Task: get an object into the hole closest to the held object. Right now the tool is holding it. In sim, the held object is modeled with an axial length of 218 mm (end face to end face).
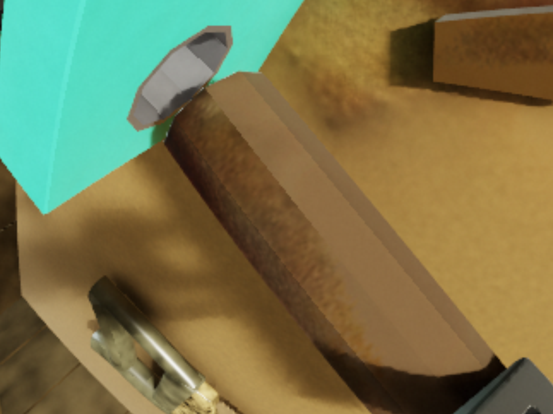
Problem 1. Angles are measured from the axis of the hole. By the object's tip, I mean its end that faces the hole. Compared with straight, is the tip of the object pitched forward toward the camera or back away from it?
The tip is pitched back away from the camera.
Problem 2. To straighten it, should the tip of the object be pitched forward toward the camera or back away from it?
The tip should be pitched forward toward the camera.
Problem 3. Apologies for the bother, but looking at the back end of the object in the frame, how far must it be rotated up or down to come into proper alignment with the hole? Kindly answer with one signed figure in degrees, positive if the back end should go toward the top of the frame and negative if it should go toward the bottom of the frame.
+7°
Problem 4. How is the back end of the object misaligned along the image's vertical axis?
Tilted down
